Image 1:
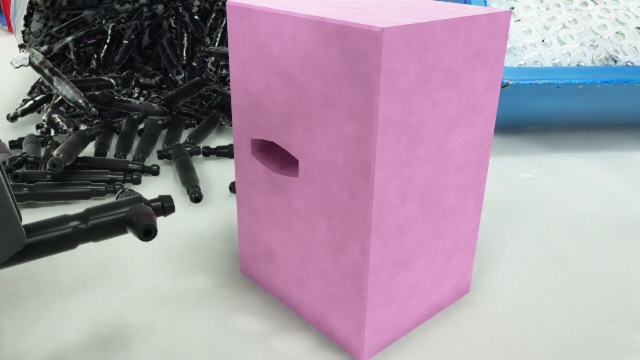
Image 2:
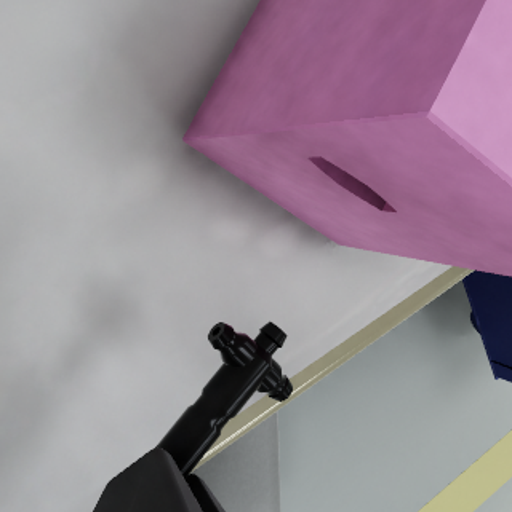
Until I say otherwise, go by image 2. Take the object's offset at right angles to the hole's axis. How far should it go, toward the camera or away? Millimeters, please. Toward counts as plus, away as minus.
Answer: +3.7 mm

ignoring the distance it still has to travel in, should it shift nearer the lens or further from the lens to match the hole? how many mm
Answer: nearer the lens, 3.7 mm

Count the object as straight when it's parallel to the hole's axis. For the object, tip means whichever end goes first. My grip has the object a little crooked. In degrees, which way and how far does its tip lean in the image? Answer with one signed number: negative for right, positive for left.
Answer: -11°

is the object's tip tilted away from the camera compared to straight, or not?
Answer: yes
